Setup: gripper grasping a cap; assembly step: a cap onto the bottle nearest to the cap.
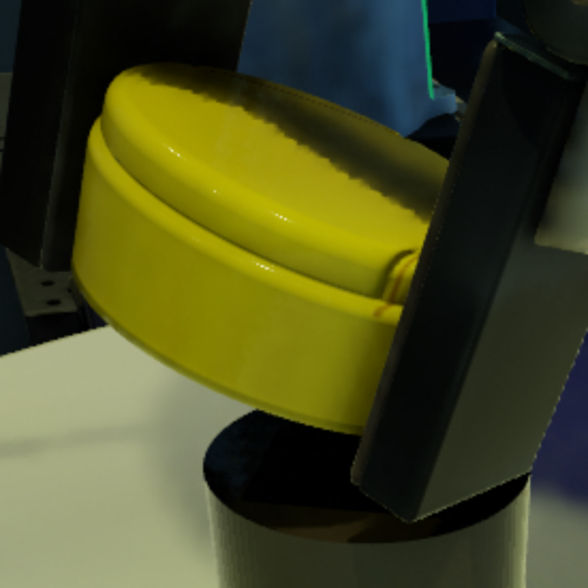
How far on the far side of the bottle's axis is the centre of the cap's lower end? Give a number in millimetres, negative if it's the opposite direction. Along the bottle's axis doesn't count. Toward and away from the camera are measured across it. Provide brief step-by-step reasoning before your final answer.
Bottom at [285, 324], bottle at [368, 457]
Gap along the axis ≈ 12.2 mm
Pushed straight on, it lands at [295, 441]
Its miss has a component of 18.5 px to the far side
Scale that way ≈ 4.53 px/mm
Offset = 18.5 / 4.53 = 4.1 mm
=> 4.1

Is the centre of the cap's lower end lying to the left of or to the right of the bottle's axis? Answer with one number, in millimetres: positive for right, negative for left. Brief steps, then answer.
Bottom at [285, 324], bottle at [368, 457]
Gap along the axis ≈ 12.2 mm
Pushed straight on, it lands at [295, 441]
Its miss has a component of 71.6 px left
Scale that way ≈ 9.86 px/mm
Offset = 71.6 / 9.86 = 7.3 mm
=> -7.3

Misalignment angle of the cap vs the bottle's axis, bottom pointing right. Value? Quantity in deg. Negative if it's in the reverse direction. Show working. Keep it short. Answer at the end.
Bottom at [285, 324]
10 mm back along its center line: [316, 223]
If it were straight, that would be at [277, 216]
The difference has a component of 38.4 px right
At about 10.96 px/mm, that's 38.4 / 10.96 = 3.5 mm
Its top leans asin(3.5 / 10) = 20° that way, so its bottom points left
=> -20

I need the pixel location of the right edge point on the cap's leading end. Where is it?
[478, 387]

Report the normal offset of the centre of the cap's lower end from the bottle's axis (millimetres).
8.3 mm
